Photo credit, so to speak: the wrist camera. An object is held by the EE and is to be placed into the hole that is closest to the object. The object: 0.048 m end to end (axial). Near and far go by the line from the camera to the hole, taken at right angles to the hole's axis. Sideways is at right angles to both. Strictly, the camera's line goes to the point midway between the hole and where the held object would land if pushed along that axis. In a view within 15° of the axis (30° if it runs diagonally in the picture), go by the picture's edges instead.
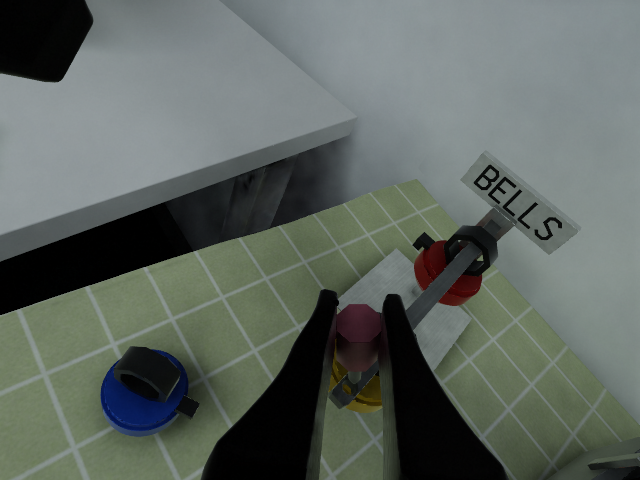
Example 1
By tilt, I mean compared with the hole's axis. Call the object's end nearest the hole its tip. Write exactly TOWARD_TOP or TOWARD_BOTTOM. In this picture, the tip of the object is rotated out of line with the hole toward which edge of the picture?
TOWARD_BOTTOM

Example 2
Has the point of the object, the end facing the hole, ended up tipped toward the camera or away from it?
Away from it

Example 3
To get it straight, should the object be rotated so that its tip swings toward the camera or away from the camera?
Toward the camera

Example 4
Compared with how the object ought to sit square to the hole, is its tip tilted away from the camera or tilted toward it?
Away from the camera
